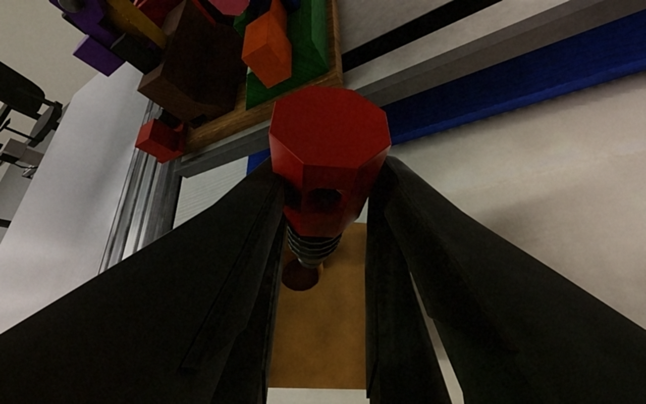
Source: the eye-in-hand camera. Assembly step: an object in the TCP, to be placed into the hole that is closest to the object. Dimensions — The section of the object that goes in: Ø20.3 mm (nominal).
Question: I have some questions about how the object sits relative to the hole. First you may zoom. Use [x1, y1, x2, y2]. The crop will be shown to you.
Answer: [200, 140, 400, 340]
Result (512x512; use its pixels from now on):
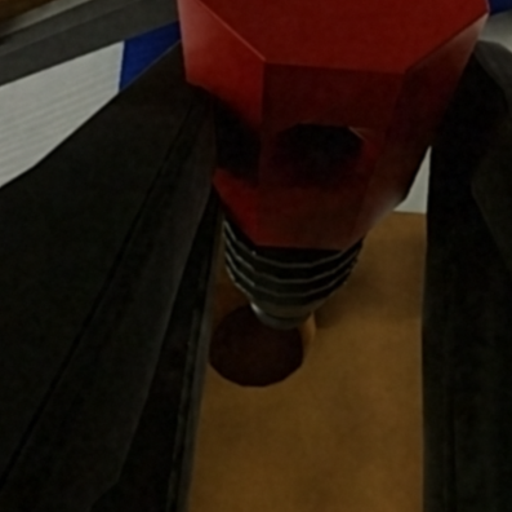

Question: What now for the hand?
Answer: Tilt the object's tail end 8 degrees down in the image, pivoting on its leading end. Shift the object 5 mm left and 5 mm down in the image. Then push it straight in.

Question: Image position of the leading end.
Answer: [282, 298]

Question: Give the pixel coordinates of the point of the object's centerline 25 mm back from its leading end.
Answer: [292, 238]

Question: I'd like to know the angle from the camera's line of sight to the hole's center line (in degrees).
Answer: 10

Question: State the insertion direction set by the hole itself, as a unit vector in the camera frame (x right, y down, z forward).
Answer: [-0.08, 0.42, 0.91]

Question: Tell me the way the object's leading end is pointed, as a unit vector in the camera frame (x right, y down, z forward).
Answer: [-0.10, 0.54, 0.83]

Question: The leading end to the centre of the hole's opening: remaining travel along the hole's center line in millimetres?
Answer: Hard to tell from nearly end-on: about 0 to 8 mm. A look from the side would help.

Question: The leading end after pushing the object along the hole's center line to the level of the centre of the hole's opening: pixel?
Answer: [282, 300]
